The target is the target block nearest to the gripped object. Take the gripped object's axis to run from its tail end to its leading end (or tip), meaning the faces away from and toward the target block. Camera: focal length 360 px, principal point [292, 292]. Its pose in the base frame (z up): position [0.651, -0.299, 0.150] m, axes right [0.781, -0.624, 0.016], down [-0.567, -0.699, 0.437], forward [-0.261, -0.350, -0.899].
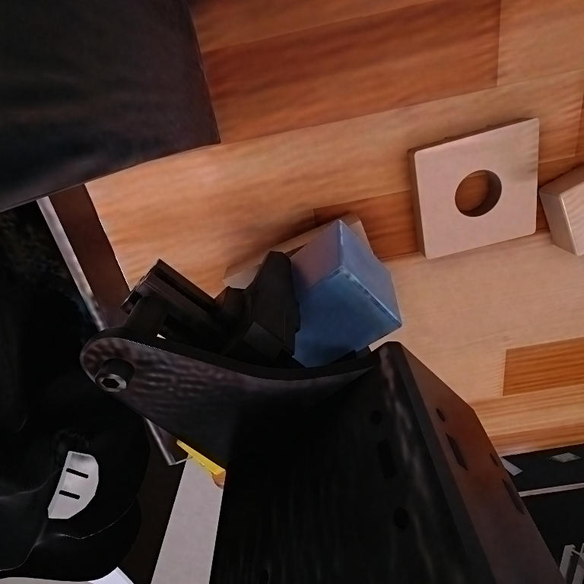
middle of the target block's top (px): [303, 281]
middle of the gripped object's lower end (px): [303, 291]
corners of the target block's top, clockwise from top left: [221, 279], [361, 219], [384, 283], [253, 334]
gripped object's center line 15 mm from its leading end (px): [300, 318]
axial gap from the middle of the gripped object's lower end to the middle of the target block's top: 10.4 mm
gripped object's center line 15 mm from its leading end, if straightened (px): [305, 310]
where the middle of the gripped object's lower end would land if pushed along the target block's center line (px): [302, 280]

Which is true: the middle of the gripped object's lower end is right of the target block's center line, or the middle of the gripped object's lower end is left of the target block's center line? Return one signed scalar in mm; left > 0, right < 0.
0.5

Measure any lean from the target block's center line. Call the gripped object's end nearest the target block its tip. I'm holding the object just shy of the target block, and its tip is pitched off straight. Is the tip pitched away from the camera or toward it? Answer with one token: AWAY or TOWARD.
TOWARD

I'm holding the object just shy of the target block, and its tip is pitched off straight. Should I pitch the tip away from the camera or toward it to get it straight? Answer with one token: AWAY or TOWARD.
AWAY

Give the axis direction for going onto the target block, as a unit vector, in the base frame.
[0.00, 0.00, -1.00]

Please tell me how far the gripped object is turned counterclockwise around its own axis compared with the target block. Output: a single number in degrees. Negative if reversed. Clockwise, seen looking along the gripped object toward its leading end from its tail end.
21

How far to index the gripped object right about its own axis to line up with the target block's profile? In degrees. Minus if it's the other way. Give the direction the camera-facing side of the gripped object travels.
21

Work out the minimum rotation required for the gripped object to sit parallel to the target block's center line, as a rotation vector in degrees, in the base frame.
[-5, 12, 0]
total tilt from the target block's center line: 13°
